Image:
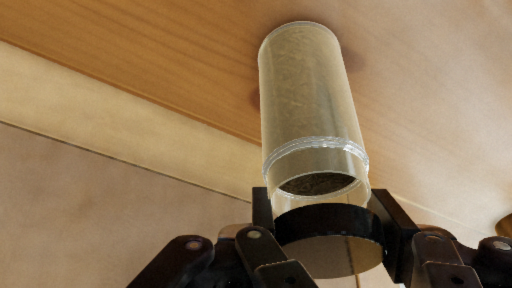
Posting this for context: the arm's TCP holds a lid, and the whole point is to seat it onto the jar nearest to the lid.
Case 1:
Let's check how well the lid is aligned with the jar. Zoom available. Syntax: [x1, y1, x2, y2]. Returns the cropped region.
[220, 90, 400, 270]
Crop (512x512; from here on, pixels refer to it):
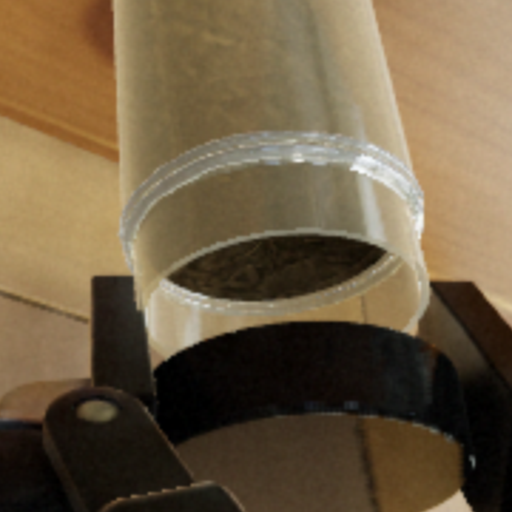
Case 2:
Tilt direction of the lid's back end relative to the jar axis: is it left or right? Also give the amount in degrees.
Left, 1°
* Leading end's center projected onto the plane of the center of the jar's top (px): (287, 348)
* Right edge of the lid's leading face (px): (459, 384)
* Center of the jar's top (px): (281, 311)
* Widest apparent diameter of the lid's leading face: 323 px
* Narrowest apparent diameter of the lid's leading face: 141 px
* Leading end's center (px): (295, 398)
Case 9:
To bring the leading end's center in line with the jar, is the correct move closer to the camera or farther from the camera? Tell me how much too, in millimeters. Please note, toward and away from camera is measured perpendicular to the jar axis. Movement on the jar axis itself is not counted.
Closer, 11 mm
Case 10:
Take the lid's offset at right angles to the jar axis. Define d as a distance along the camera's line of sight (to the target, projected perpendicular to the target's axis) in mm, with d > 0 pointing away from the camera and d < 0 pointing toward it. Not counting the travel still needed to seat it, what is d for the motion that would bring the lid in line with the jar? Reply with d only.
-11
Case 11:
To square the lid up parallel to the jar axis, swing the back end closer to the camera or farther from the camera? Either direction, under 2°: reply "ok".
ok
